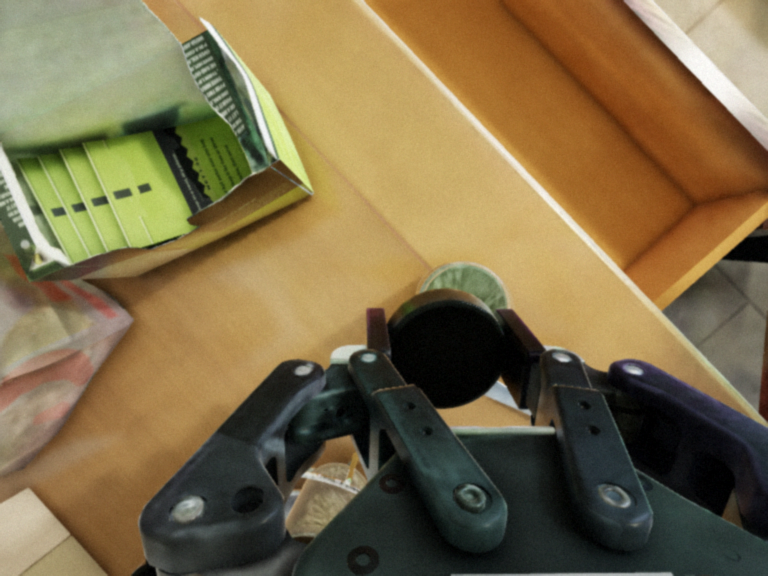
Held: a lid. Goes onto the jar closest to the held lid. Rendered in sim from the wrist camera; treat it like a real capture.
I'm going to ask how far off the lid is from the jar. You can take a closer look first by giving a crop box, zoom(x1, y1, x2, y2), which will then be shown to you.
zoom(350, 200, 570, 420)
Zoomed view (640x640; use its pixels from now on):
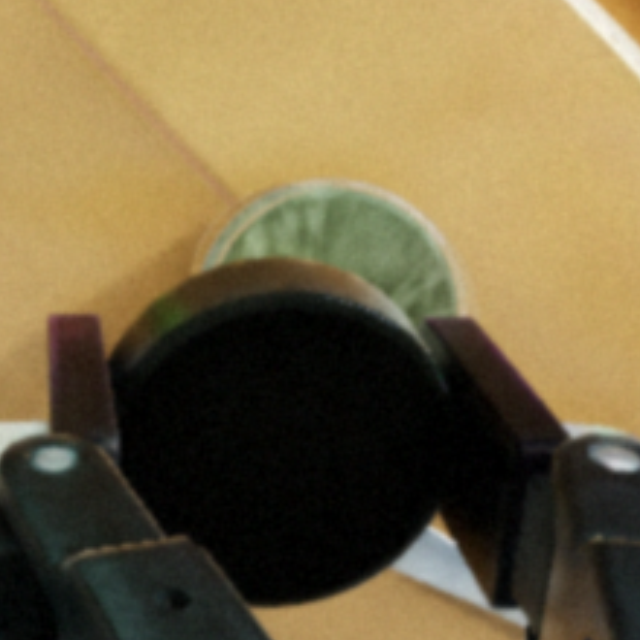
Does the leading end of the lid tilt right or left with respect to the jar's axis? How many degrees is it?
6° left
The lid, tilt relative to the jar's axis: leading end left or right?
Left
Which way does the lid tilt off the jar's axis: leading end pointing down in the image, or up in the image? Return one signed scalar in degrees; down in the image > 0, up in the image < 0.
-19
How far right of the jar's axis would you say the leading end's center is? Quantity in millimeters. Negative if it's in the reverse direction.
-12
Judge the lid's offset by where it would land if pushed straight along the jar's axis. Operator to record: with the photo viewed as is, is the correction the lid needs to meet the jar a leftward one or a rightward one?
Rightward
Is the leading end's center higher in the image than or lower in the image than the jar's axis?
Lower
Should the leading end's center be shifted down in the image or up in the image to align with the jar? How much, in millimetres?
11 mm up
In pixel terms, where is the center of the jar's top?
(332, 315)
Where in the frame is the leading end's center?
(264, 413)
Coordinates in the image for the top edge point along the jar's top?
(333, 195)
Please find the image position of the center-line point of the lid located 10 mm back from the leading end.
(277, 451)
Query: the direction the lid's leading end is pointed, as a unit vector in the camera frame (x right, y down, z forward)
[-0.04, -0.36, 0.93]
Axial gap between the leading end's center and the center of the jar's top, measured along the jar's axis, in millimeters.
Hard to tell when looking along the axis: roughly 17 to 38 mm. A look from the side would help.
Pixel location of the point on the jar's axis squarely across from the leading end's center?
(358, 334)
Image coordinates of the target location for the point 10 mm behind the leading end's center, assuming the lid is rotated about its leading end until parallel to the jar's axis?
(269, 426)
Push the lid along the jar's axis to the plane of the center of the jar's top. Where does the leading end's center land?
(252, 383)
